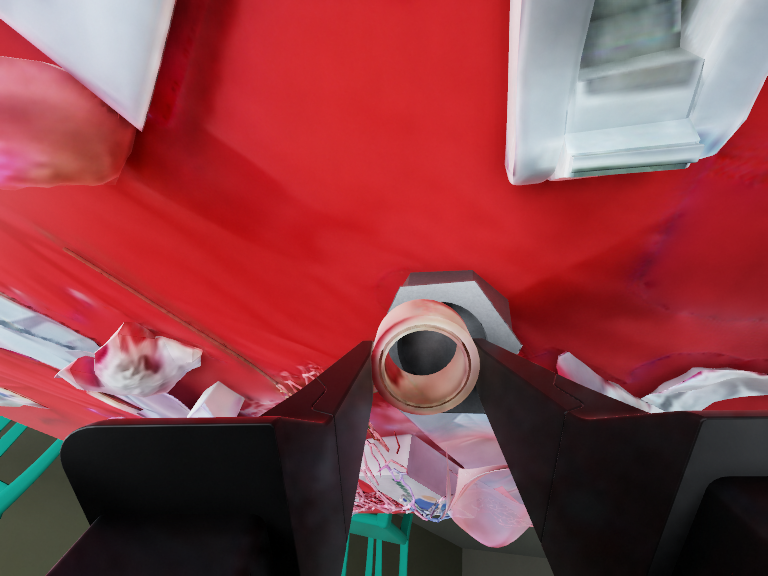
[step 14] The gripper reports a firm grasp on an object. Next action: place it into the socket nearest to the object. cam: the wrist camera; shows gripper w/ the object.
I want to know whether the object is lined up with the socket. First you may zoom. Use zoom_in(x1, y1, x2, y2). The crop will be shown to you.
zoom_in(300, 220, 550, 470)
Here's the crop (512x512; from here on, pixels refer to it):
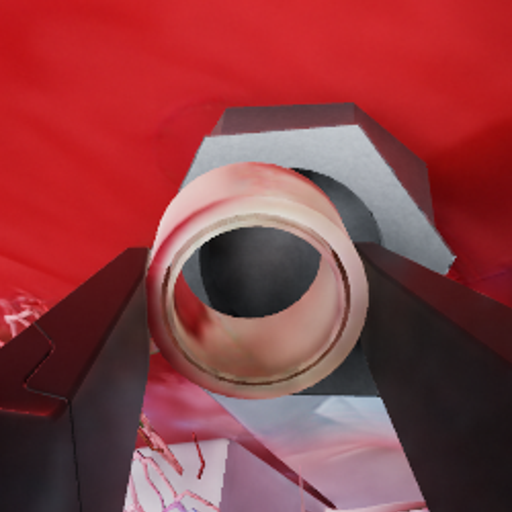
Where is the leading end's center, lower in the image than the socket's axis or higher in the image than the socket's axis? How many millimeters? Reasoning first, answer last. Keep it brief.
Leading end at [249, 253], socket at [289, 261]
Gap along the axis ≈ 8.0 mm
Pushed straight in, it lands at [254, 246]
Its miss has a component of 14.0 px up in the image
Scale that way ≈ 4.98 px/mm
Offset = 14.0 / 4.98 = 2.8 mm
So: 2.8 mm higher
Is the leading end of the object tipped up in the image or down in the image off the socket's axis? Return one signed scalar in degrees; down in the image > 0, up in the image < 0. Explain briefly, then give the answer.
Leading end at [249, 253]
10 mm back along its center line: [252, 279]
If it were straight, that would be at [243, 263]
The difference has a component of 16.2 px down in the image
At about 5.78 px/mm, that's 16.2 / 5.78 = 2.8 mm
Its tail end leans asin(2.8 / 10) = 16° that way, so its leading end points up in the image
So: -16
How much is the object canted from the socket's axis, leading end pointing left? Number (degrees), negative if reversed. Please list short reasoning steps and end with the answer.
Leading end at [249, 253]
10 mm back along its center line: [252, 279]
If it were straight, that would be at [243, 263]
The difference has a component of 9.5 px right
At about 5.78 px/mm, that's 9.5 / 5.78 = 1.6 mm
Its tail end leans asin(1.6 / 10) = 9° that way, so its leading end points left
So: 9
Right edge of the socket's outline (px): [389, 266]
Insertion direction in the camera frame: [0.24, 0.01, 0.97]
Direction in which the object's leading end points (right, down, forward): [0.07, -0.27, 0.96]
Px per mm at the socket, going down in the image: 5.0
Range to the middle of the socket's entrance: 12.4 cm
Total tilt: 19 deg
